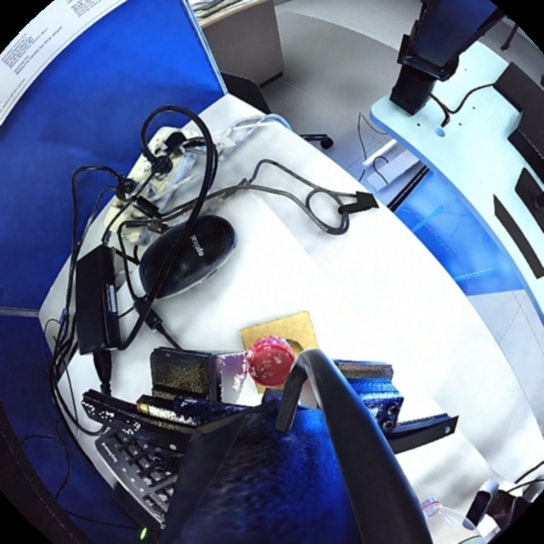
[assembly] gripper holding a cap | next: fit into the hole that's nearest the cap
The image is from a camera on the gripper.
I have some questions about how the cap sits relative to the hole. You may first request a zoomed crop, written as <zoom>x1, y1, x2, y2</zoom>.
<zoom>240, 280, 350, 390</zoom>
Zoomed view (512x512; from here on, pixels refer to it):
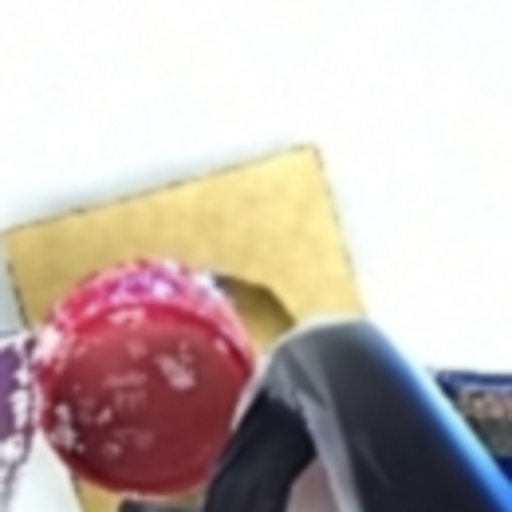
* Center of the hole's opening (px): (211, 368)
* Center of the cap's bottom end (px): (143, 353)
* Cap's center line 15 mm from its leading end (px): (142, 392)
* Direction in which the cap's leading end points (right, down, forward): [0.00, -0.04, 1.00]
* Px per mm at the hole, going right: 5.5
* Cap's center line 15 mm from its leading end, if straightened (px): (127, 373)
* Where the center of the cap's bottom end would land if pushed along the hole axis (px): (169, 320)

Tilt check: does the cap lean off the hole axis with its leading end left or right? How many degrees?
Left, 8°

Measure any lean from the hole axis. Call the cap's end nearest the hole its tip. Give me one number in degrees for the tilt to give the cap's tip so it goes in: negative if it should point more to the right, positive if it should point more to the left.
-8°

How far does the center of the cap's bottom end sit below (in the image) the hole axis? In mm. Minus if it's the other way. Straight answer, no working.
-8.9

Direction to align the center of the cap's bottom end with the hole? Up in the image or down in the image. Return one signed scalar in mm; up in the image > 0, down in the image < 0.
-8.9

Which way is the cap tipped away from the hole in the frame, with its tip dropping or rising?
rising
